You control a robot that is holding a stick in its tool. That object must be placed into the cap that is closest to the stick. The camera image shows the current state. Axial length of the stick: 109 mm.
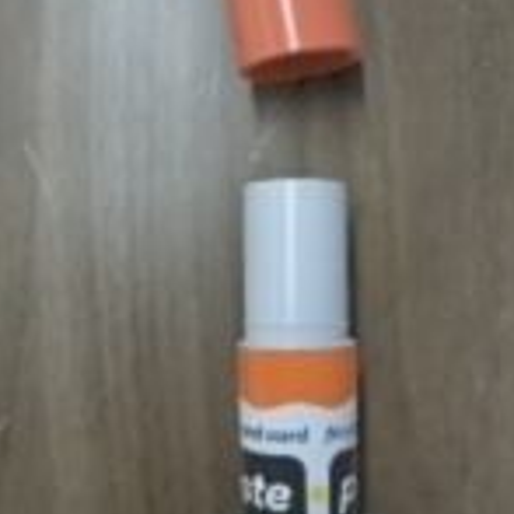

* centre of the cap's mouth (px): (299,65)
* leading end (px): (295,186)
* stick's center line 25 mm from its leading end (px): (296,309)
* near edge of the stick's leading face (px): (293,178)
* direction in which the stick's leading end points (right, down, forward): [-0.01, -0.99, -0.17]
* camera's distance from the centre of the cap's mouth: 15.1 cm
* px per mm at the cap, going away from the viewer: 1.1
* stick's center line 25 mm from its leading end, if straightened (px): (316,306)
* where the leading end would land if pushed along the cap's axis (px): (274,70)

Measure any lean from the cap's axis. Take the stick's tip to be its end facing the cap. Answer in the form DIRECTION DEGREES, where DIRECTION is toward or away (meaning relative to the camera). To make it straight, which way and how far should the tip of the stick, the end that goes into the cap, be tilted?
toward 4.3

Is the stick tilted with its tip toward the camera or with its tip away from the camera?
It's tilted 4.3° with its tip away from the camera.
